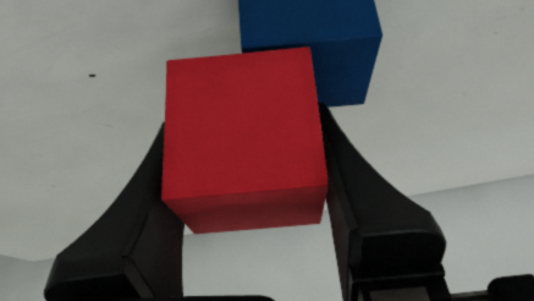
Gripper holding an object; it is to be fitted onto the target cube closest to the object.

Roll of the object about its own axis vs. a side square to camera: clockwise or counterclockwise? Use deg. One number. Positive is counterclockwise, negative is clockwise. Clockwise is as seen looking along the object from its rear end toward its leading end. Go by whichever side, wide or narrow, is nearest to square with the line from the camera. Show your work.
Across its leading end, its midline runs from x=181, y=93 to x=308, y=82
Square to the camera, that would run from x=180, y=91 to x=308, y=84
So it's rolled about 4° counterclockwise
Answer: 4

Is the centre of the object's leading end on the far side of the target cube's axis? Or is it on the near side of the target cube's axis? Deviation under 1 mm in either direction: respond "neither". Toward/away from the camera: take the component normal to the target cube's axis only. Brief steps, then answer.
Leading end at x=244, y=87, target cube at x=309, y=80
Gap along the axis ≈ 1.7 mm
Pushed straight on, it lands at x=244, y=84
Its miss has a component of 3.0 px to the near side
Scale that way ≈ 1.35 px/mm
Offset = 3.0 / 1.35 = 2.2 mm
Answer: Near side

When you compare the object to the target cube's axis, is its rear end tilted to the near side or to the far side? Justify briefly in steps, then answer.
If it were straight, the object would be seen about 58° from end-on
It's seen about 60° from end-on
Its rear end leans 60 - 58 = 2° to the far side, so its leading end points to the near side
Answer: Far side

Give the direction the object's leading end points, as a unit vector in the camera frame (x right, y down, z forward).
[-0.07, -0.89, 0.46]

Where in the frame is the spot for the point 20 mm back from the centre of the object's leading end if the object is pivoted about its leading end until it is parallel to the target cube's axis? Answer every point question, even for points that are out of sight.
x=247, y=133

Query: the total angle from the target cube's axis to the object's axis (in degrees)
2
